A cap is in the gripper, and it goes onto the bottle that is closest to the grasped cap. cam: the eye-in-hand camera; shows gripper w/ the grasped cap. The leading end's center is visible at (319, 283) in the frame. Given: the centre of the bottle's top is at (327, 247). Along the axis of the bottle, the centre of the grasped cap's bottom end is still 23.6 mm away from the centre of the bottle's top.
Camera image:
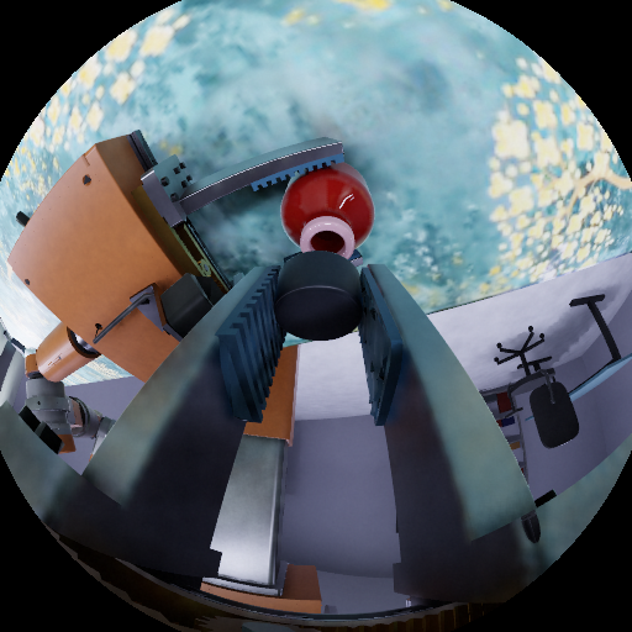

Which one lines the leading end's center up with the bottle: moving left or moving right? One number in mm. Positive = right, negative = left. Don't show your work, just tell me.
2

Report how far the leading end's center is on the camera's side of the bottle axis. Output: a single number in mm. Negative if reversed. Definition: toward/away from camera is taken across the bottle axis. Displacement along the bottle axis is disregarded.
3

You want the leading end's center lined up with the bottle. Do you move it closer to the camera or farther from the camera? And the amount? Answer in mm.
Farther, 3 mm

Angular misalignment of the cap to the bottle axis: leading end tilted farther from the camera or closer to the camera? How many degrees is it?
Farther, 1.1°

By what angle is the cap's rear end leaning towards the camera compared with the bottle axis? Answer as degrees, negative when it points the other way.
1.1
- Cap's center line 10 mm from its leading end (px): (318, 307)
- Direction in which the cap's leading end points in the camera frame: [0.04, -0.78, 0.62]
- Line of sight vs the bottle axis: 36.1°
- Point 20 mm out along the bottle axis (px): (326, 282)
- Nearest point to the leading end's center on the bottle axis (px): (326, 290)
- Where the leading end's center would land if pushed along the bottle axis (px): (321, 240)
